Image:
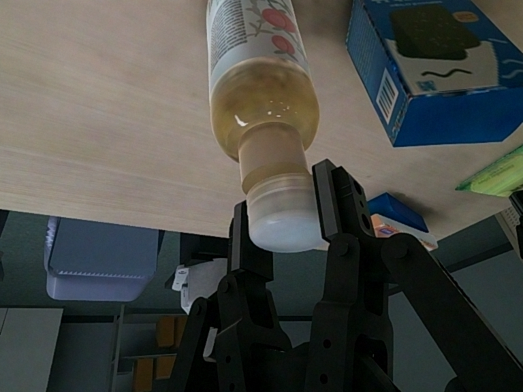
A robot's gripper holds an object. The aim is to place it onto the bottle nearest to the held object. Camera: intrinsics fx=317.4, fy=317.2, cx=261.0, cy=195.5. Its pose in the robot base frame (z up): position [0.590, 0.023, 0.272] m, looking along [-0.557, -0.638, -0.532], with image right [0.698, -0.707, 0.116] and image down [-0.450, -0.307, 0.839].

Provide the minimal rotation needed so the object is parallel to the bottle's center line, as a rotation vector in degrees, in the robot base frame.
[2, 3, 0]

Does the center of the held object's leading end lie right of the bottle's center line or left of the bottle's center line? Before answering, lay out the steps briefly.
Leading end at (289, 197), bottle at (276, 183)
Gap along the axis ≈ 11.5 mm
Pushed straight on, it lands at (285, 178)
Its miss has a component of 9.9 px right
Scale that way ≈ 1.99 px/mm
Offset = 9.9 / 1.99 = 5.0 mm
Answer: Right

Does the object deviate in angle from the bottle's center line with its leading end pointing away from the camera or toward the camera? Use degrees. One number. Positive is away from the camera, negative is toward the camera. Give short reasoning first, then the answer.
If it were straight, the object would be seen about 59° from end-on
It's seen about 59° from end-on
Its rear end leans 59 - 59 = 0°
Answer: 0

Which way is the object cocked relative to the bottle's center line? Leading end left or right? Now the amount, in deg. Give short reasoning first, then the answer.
Leading end at (289, 197)
20 mm back along its center line: (293, 235)
If it were straight, that would be at (296, 235)
The difference has a component of 3.0 px left
At about 2.25 px/mm, that's 3.0 / 2.25 = 1.3 mm
Its rear end leans asin(1.3 / 20) = 4° that way, so its leading end points right
Answer: Right, 4 degrees

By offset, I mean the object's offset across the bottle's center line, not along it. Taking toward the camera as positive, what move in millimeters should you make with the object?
-3.3 mm

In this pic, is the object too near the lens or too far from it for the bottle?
Too near

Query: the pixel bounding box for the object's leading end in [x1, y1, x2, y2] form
[246, 172, 332, 217]

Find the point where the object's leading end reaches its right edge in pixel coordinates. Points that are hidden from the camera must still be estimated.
(332, 192)

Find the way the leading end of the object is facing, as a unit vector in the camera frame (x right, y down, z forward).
[-0.05, -0.85, 0.53]

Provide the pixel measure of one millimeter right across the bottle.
2.0

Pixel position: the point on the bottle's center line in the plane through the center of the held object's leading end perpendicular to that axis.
(279, 202)
